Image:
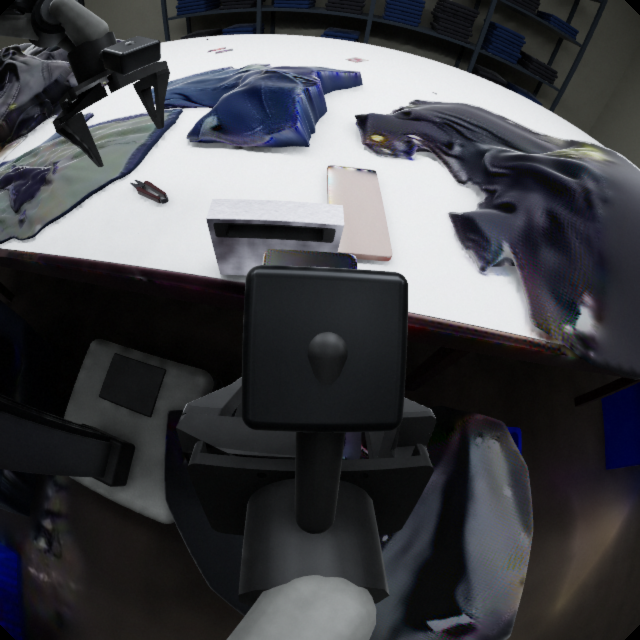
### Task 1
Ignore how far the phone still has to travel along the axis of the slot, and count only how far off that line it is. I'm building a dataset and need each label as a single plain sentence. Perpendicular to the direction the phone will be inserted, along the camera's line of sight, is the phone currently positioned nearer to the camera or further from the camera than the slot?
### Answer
It is positioned further from the camera.

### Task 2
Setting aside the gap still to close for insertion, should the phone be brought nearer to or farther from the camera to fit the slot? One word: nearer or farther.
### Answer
nearer

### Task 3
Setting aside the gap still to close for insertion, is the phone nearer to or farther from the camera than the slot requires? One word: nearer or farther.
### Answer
farther

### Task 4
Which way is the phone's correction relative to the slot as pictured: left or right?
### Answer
Left

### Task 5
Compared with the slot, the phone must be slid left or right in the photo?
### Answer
Left

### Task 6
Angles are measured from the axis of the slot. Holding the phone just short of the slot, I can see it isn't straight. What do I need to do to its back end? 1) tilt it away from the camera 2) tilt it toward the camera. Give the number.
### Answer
2

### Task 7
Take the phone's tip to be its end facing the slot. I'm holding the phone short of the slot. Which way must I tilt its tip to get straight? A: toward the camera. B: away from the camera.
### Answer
B

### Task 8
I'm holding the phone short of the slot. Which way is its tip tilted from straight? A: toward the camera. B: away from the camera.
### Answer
A
